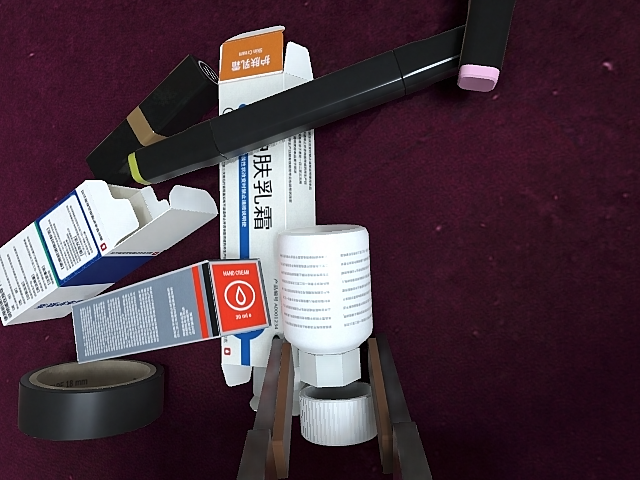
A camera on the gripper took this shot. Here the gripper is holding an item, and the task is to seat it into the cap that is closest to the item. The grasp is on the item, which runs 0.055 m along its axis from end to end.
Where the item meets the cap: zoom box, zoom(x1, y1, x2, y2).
zoom(230, 220, 490, 480)
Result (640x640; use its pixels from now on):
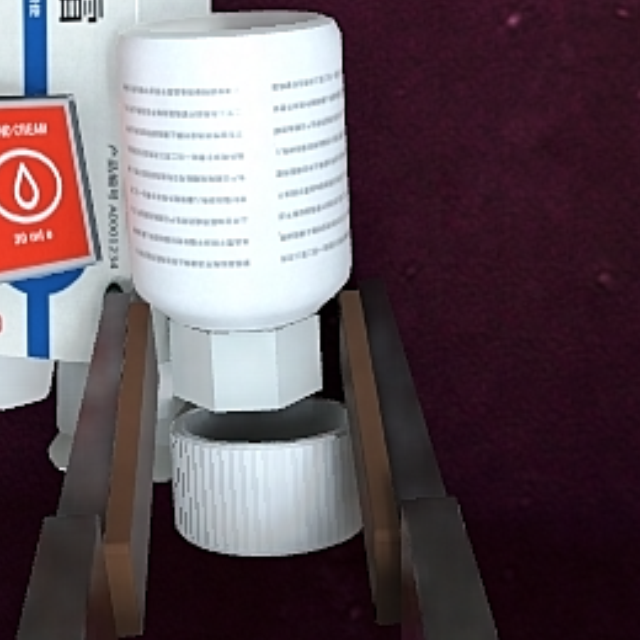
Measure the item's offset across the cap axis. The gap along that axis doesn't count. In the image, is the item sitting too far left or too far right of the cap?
Left
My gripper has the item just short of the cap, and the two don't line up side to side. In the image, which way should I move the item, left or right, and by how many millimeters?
Right, 2.5 mm
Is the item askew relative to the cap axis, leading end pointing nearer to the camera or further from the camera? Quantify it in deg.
9° further
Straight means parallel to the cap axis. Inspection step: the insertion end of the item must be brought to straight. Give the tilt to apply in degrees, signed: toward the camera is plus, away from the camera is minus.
9°
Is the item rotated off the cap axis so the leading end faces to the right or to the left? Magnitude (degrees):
0°
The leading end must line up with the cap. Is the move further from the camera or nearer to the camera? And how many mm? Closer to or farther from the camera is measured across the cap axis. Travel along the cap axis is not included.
2.1 mm nearer
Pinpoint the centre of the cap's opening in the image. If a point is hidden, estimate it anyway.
(266, 418)
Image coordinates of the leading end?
(248, 380)
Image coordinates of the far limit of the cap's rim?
(264, 398)
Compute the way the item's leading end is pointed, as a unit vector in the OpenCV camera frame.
[0.06, 0.99, 0.11]
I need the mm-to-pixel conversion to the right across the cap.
6.6
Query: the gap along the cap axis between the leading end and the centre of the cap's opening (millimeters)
5.4
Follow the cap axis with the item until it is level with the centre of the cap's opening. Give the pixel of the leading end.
(250, 416)
